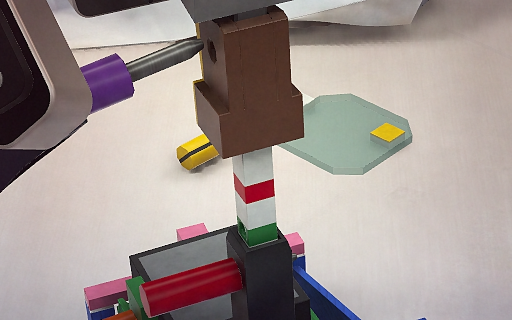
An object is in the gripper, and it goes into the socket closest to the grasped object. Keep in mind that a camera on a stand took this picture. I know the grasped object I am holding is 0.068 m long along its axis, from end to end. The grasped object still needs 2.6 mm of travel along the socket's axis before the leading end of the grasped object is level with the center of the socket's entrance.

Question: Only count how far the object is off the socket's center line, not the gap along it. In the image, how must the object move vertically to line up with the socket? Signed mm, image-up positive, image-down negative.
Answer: -3.3 mm
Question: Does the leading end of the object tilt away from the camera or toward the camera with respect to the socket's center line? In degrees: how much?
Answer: away, 1°
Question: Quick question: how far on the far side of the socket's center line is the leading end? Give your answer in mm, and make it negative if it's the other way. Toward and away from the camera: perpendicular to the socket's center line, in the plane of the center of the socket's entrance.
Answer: 0.8
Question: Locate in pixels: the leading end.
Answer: x=202, y=43
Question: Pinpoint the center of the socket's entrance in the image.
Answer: x=212, y=50
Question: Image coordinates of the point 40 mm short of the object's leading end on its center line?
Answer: x=98, y=85
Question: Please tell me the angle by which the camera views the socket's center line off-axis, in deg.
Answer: 74°
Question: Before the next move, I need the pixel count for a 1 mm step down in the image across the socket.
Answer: 2.9
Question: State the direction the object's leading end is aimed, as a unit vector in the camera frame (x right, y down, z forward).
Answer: [0.87, -0.39, 0.29]
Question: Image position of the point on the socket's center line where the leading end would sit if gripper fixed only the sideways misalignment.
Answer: x=204, y=52
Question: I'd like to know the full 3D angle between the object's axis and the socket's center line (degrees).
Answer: 8°
